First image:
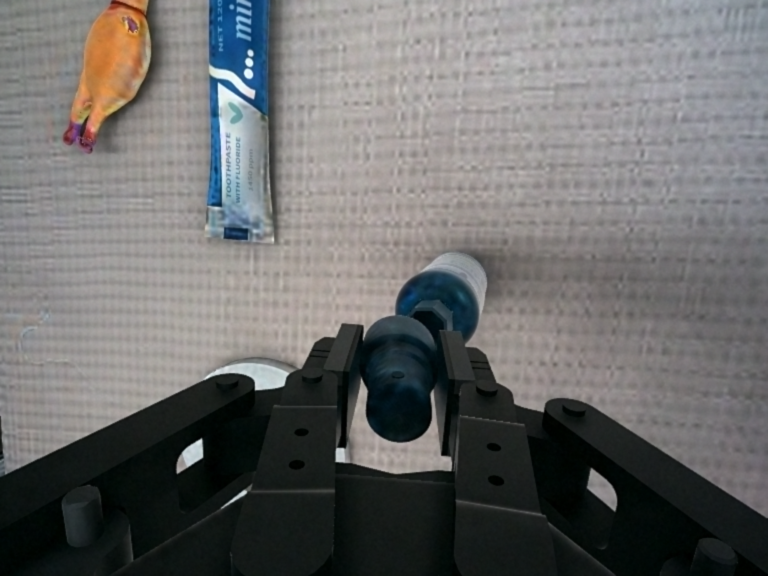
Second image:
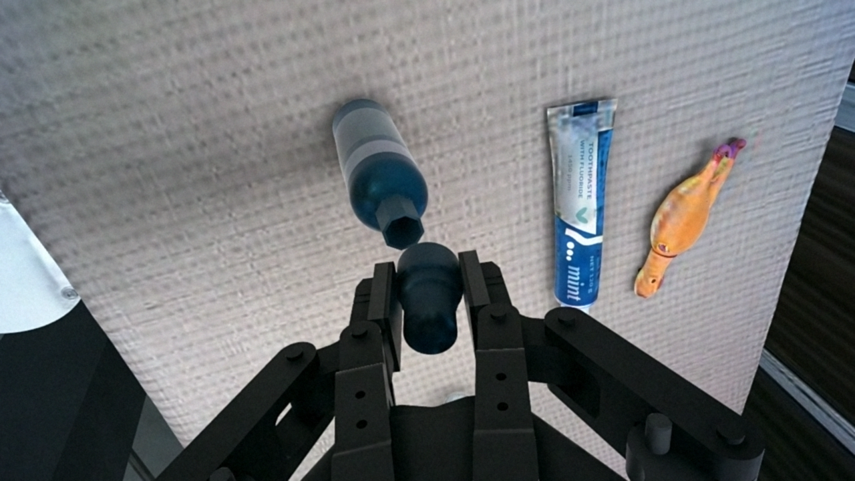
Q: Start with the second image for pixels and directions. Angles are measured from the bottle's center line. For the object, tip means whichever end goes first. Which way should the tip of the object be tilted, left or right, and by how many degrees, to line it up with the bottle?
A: Left, 10 degrees

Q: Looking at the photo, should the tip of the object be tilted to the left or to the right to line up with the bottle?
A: To the left.

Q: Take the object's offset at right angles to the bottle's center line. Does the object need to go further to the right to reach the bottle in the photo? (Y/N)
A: N

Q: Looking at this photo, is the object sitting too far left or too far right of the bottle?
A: It's sitting too far right.

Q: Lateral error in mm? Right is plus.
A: 4.0 mm

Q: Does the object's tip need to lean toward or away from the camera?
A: It needs to lean toward the camera.

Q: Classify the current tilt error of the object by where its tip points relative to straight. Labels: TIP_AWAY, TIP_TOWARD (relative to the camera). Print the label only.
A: TIP_AWAY

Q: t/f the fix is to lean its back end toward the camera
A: false
